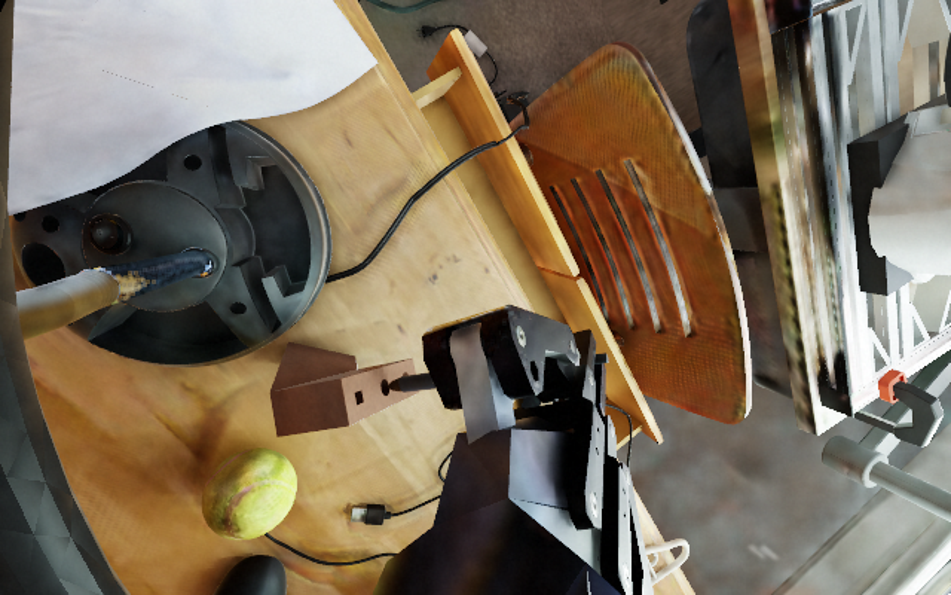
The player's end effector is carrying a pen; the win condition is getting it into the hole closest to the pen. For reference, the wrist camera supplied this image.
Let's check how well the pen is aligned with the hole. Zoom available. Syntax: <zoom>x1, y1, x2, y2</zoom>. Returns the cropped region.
<zoom>340, 310, 490, 460</zoom>
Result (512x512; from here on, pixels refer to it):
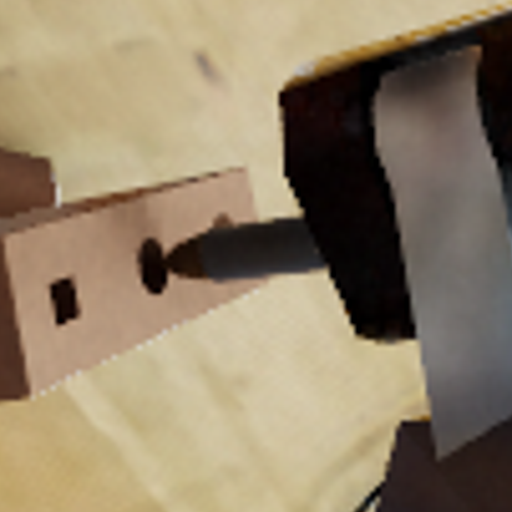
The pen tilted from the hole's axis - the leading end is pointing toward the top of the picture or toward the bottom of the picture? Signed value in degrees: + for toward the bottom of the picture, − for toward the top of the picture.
-2
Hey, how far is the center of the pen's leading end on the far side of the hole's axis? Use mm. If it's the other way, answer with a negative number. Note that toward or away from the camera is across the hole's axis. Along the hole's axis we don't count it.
+3.5
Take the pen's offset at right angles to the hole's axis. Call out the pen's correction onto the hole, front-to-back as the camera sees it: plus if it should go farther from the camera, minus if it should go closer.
-3.5 mm
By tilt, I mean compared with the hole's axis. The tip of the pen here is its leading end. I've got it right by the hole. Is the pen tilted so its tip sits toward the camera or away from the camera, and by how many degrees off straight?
Tip away from the camera, 14°
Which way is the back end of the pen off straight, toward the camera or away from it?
Toward the camera, by 14°.
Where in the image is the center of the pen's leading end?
(167,261)
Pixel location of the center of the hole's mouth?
(153,266)
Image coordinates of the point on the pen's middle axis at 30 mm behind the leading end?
(289,245)
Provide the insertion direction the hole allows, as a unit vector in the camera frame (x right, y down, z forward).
[-0.93, 0.22, 0.29]
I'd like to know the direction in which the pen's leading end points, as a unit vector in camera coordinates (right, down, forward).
[-0.83, 0.21, 0.52]
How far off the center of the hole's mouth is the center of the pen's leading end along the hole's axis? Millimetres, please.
1.1 mm
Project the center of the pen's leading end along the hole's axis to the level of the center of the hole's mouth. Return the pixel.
(163,262)
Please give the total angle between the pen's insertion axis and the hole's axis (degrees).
14 degrees
